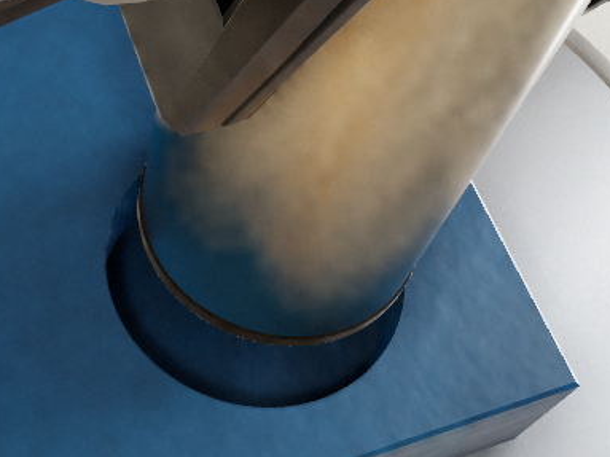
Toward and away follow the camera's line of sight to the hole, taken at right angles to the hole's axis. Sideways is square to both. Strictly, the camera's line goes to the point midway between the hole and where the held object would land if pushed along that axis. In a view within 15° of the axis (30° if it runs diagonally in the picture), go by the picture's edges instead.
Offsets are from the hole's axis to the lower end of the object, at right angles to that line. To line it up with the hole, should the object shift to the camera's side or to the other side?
the camera's side
